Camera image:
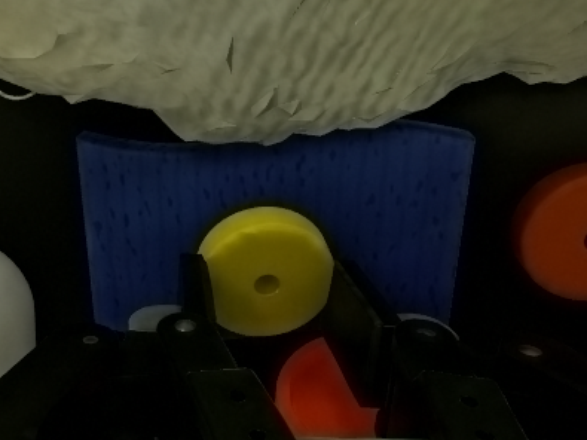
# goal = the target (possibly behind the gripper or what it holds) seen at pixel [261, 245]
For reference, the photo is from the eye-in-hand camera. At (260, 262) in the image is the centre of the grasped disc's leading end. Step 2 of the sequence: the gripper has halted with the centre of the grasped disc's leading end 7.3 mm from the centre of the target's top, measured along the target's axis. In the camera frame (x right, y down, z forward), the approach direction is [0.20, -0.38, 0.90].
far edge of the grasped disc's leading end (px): (252, 313)
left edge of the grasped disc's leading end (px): (194, 261)
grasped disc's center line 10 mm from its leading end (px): (266, 283)
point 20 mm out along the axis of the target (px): (257, 278)
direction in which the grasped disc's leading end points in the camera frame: [-0.02, -0.52, 0.86]
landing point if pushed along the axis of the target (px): (262, 250)
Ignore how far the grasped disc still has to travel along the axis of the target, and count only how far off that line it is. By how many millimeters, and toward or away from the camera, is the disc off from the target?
1.6 mm away from the camera.
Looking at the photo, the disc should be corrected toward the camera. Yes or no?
Yes
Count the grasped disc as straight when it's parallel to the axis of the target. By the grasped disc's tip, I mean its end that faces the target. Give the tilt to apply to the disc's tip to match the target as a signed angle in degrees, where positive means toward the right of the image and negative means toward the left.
+13.0°
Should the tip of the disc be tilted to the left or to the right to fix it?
The tip should be tilted to the right.
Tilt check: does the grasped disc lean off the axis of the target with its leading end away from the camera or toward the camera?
toward
